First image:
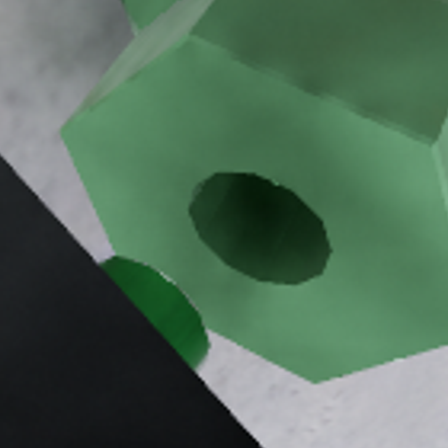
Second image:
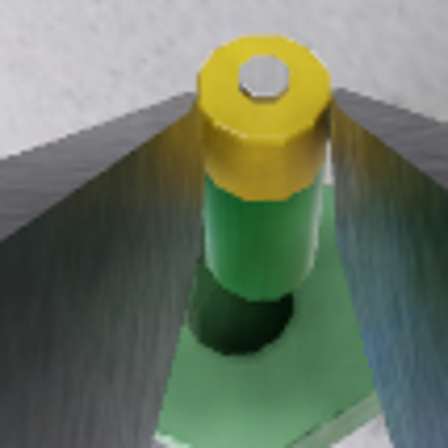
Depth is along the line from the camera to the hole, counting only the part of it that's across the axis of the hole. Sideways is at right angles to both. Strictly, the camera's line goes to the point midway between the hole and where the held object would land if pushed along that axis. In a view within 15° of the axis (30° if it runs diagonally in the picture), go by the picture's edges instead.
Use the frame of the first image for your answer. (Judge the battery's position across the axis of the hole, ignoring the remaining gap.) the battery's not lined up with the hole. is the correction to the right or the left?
to the right
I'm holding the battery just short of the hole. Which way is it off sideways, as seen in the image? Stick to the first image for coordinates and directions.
Left.
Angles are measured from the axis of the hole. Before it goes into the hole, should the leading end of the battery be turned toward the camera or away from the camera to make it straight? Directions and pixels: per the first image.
away
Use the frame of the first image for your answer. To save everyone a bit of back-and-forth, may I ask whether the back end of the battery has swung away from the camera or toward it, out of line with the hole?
Away
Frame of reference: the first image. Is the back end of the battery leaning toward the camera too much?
No
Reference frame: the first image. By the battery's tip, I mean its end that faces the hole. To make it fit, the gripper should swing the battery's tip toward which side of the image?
Left
